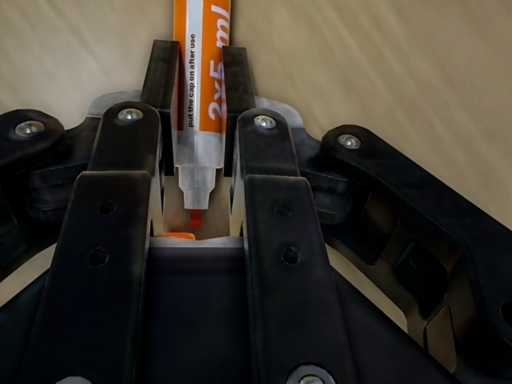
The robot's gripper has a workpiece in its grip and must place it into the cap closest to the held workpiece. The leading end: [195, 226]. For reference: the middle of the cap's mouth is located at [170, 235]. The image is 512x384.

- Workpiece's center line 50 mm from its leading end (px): [200, 69]
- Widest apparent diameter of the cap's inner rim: 42 px
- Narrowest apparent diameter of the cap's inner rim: 5 px
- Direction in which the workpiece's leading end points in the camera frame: [-0.04, 1.00, 0.02]
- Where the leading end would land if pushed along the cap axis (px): [195, 234]
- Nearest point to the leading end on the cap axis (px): [170, 228]
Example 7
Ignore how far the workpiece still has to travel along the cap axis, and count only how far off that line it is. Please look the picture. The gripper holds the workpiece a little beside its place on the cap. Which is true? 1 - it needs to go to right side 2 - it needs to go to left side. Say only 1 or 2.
2
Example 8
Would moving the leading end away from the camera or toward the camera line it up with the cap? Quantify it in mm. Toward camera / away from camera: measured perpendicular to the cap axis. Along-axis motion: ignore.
Unclear from this view: somewhere between 5.0 mm toward and 6.0 mm away. I'd look again from closer, or from another side.
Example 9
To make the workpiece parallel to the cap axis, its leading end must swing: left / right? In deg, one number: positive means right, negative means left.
3
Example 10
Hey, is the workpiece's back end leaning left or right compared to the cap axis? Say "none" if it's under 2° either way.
Right
